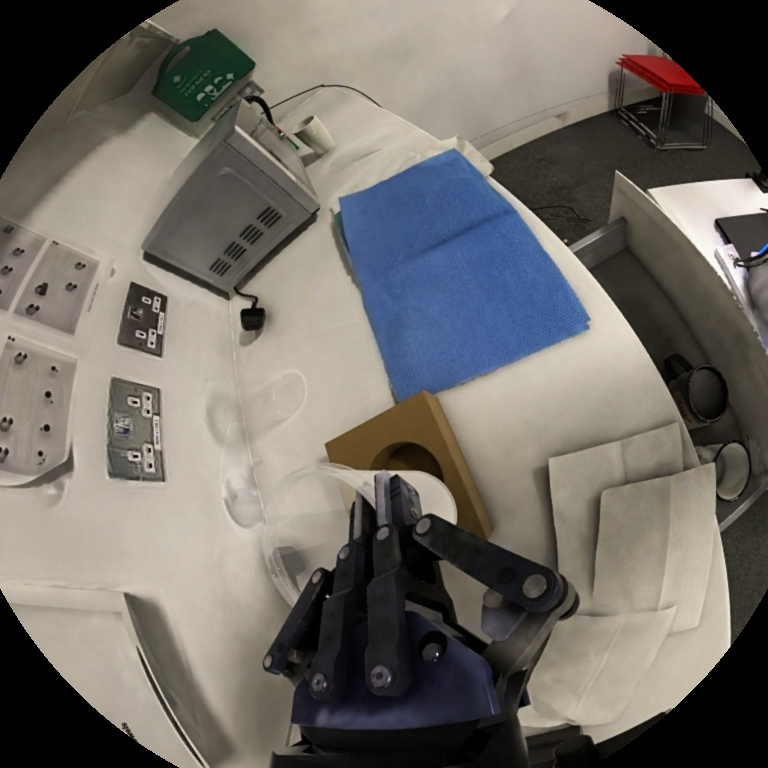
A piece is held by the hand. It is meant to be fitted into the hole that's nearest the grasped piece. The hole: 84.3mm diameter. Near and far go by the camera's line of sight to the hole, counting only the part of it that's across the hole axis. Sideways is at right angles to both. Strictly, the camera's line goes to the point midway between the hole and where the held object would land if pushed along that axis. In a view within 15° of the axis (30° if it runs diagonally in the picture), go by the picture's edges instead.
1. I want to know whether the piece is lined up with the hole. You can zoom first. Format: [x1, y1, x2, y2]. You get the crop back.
[280, 410, 560, 690]
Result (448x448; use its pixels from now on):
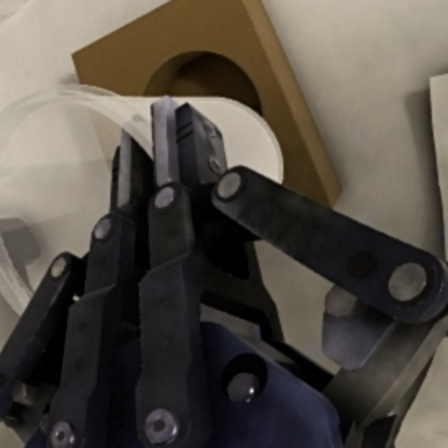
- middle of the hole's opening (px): (197, 116)
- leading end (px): (214, 166)
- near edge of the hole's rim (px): (258, 94)
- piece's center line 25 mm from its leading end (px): (196, 175)
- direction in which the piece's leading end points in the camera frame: [0.47, 0.20, 0.86]
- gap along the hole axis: 27.9 mm
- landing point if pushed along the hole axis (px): (232, 157)
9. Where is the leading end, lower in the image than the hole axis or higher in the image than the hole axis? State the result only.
lower
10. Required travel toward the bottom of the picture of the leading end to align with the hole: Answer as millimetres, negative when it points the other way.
-31.6
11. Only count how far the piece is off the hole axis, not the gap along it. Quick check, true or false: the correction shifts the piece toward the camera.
False
